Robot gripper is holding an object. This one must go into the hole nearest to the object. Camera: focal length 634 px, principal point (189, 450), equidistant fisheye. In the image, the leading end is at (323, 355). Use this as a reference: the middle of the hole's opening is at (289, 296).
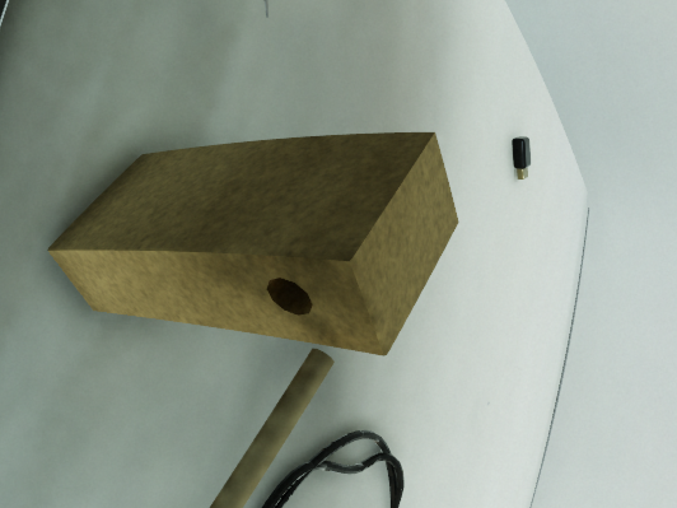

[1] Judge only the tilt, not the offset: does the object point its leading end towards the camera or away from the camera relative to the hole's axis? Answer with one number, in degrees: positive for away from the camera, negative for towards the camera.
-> -15

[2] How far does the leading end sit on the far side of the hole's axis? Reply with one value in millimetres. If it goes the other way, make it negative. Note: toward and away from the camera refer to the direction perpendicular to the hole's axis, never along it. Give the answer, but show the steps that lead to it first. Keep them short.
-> Leading end at (323, 355), hole at (289, 296)
Gap along the axis ≈ 3.6 mm
Pushed straight in, it lands at (332, 340)
Its miss has a component of 11.8 px away from the camera
Scale that way ≈ 3.38 px/mm
Offset = 11.8 / 3.38 = 3.5 mm
Final answer: 3.5

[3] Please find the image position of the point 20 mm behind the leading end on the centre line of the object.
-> (257, 459)

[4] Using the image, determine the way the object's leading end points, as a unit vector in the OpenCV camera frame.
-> [0.55, -0.84, 0.04]
